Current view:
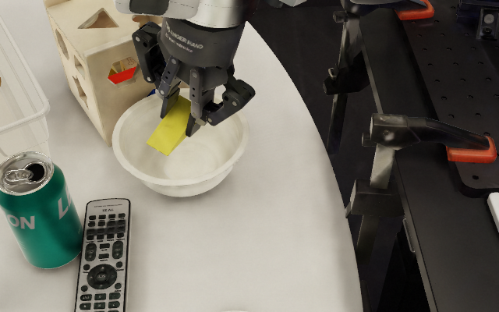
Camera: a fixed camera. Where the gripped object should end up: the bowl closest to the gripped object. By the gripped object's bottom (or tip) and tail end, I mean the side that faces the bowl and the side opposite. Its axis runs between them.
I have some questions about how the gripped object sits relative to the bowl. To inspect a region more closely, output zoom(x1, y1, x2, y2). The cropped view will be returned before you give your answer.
zoom(100, 30, 360, 290)
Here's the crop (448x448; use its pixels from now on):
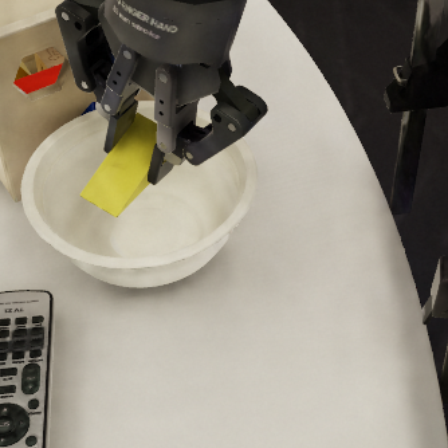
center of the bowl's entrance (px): (140, 178)
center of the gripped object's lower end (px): (127, 177)
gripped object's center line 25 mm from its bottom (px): (126, 151)
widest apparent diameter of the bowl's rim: 212 px
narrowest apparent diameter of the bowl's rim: 147 px
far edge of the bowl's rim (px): (130, 109)
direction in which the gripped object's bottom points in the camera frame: [-0.06, 0.60, 0.80]
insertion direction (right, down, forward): [0.02, 0.69, 0.73]
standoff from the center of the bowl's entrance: 11 mm
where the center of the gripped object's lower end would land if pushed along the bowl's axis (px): (129, 189)
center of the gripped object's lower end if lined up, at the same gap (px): (138, 165)
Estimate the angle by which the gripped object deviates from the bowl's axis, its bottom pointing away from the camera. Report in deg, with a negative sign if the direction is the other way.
7
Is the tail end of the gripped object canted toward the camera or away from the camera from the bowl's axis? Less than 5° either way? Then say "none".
toward
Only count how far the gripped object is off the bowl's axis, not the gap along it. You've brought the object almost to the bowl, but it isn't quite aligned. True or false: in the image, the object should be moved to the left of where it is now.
False
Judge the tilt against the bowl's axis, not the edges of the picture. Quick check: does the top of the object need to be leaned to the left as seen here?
Yes.
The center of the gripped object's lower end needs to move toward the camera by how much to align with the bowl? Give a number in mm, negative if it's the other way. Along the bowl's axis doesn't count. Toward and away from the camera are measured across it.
-9
